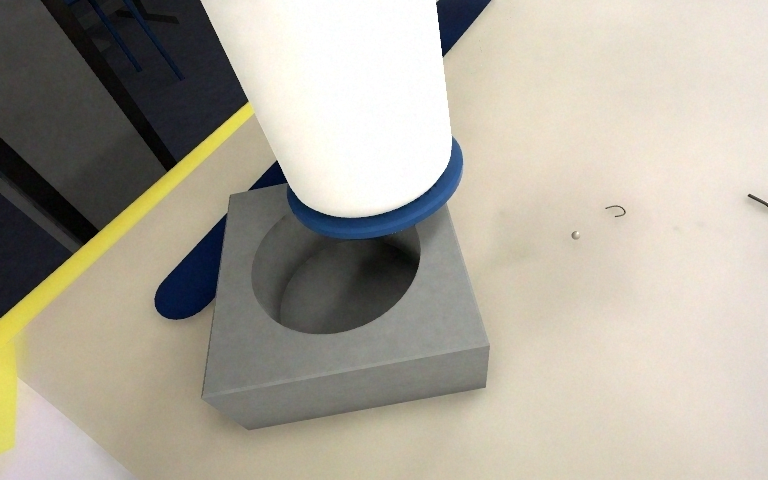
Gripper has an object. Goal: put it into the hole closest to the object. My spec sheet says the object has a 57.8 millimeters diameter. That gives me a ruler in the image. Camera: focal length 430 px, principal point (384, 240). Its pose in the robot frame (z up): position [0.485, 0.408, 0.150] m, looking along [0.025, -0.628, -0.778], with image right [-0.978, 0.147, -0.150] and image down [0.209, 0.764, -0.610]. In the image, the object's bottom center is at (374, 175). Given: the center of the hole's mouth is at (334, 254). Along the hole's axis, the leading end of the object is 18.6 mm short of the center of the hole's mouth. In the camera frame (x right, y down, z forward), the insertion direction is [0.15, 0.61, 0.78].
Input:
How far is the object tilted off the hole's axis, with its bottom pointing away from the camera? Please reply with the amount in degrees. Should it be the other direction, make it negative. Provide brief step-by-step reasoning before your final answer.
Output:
If it were straight, the object would be seen about 48° from end-on
It's seen about 54° from end-on
Its upper end leans 54 - 48 = 6° farther from the camera, so its bottom points closer to the camera
=> -6
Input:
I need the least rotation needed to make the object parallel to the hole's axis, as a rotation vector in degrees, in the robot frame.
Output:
[-6, -2, 0]
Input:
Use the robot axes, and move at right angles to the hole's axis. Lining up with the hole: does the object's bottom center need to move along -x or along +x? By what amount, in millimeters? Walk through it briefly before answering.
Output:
Move right ≈ -20.5 mm, along [-0.99, -0.12, 0.00]
Move farther from the camera ≈ -12.0 mm, along [0.12, -0.99, 0.00]
x: -20.5 × -0.99 + -12.0 × 0.12 = 18.9 mm
=> 18.9 mm +x
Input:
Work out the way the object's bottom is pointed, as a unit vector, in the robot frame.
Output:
[-0.04, 0.10, -0.99]
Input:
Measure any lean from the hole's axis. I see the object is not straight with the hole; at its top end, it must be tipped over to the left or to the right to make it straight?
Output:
It must be tipped to the right.
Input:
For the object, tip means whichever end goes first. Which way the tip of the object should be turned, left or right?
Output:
It should be turned to the left.
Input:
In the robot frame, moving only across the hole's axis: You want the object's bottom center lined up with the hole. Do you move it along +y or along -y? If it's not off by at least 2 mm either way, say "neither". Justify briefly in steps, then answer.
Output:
Move right ≈ -20.5 mm, along [-0.99, -0.12, 0.00]
Move farther from the camera ≈ -12.0 mm, along [0.12, -0.99, 0.00]
y: -20.5 × -0.12 + -12.0 × -0.99 = 14.3 mm
=> +y
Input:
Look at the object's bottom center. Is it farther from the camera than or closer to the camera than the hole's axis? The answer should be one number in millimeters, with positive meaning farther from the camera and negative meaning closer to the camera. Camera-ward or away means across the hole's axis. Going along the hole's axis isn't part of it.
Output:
12.0
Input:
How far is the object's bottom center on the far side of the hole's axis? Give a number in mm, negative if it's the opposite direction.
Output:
12.0
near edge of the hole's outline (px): (353, 329)
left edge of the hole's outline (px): (251, 280)
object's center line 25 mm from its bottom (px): (354, 107)
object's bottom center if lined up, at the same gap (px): (320, 219)
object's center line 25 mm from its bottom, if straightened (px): (359, 111)
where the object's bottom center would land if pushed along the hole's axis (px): (382, 212)
